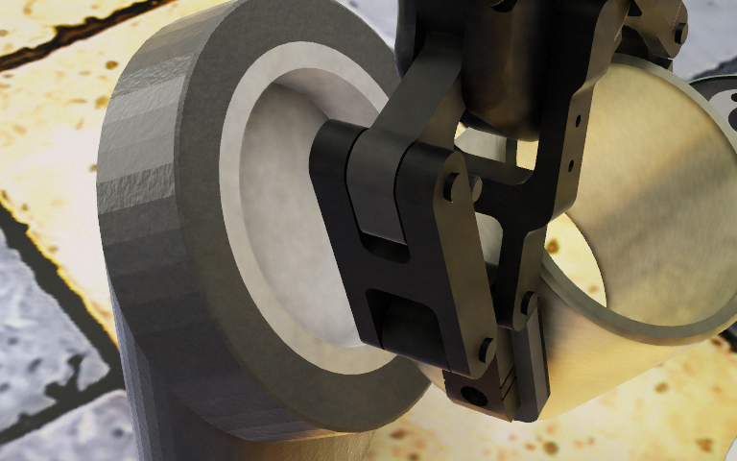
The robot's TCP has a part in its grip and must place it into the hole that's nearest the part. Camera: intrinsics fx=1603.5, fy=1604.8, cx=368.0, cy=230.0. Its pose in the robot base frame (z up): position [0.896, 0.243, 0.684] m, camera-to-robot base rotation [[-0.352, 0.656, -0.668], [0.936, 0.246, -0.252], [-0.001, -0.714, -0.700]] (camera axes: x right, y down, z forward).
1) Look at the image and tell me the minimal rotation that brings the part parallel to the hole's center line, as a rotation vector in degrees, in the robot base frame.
[-26, -5, 8]
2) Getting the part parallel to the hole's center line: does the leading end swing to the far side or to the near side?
Near side
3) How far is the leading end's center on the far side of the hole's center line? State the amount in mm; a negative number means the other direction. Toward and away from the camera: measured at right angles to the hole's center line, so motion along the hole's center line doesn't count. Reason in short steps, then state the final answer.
Leading end at (500, 286), hole at (334, 206)
Gap along the axis ≈ 28.7 mm
Pushed straight in, it lands at (407, 303)
Its miss has a component of 50.5 px to the far side
Scale that way ≈ 2.35 px/mm
Offset = 50.5 / 2.35 = 21.5 mm
So: 21.5
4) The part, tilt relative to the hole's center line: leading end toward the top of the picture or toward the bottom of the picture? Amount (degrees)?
15° down
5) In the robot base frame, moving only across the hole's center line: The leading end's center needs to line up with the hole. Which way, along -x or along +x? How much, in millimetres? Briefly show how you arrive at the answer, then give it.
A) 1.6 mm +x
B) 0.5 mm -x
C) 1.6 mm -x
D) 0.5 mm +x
Move toward the bottom of the picture ≈ -27.7 mm, along [0.58, 0.44, -0.69]
Move to the far side ≈ -21.5 mm, along [-0.82, 0.31, -0.49]
x: -27.7 × 0.58 + -21.5 × -0.82 = 1.6 mm
So: A
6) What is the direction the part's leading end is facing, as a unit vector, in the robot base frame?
[-0.16, -0.52, -0.84]
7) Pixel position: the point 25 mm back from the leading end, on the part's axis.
(553, 249)
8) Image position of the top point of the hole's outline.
(305, 67)
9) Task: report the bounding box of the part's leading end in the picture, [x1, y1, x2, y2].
[374, 158, 619, 422]
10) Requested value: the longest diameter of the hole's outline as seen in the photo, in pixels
284
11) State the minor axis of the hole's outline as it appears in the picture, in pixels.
171
